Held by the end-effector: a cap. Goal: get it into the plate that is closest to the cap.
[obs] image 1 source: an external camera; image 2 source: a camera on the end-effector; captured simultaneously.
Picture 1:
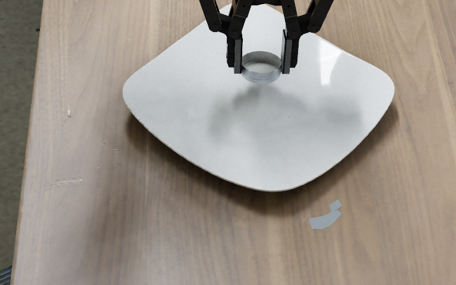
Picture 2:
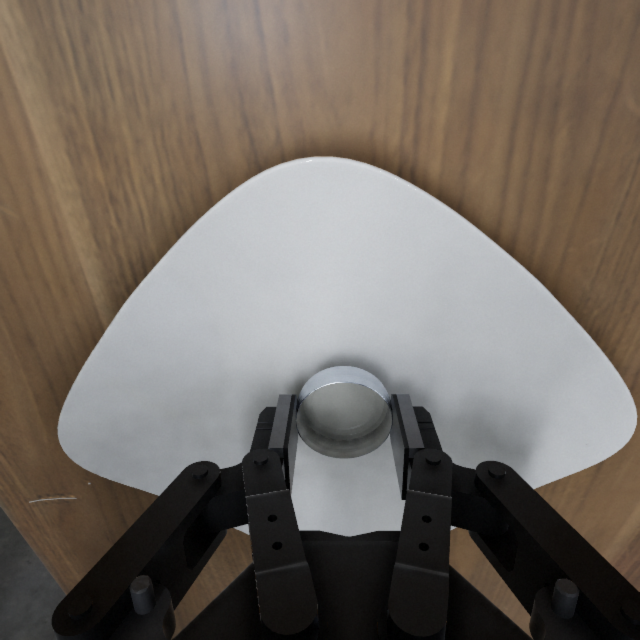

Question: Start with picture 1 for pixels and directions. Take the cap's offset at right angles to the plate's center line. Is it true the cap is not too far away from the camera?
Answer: No
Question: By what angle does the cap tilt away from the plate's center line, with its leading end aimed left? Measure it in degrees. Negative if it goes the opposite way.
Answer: -1
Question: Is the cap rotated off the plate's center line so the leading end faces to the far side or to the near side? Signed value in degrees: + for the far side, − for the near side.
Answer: -10
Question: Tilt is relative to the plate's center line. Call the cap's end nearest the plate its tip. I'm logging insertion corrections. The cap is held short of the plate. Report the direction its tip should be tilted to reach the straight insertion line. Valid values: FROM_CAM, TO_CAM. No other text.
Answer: FROM_CAM
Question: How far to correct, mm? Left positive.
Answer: -1.4 mm
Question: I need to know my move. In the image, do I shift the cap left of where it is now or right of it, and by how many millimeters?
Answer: Right of it, 1.4 mm
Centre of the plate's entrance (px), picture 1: x=260, y=94
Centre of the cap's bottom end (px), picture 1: x=260, y=73
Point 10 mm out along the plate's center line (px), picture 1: x=260, y=86
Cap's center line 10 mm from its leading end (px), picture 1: x=261, y=64
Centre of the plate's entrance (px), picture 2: x=340, y=421
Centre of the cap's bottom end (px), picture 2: x=343, y=401
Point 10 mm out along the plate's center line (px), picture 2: x=341, y=439
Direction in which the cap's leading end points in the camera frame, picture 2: [0.03, -0.47, 0.88]
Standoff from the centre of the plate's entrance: 7.2 mm
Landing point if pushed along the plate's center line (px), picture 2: x=343, y=389
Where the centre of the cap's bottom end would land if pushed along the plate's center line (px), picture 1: x=260, y=79
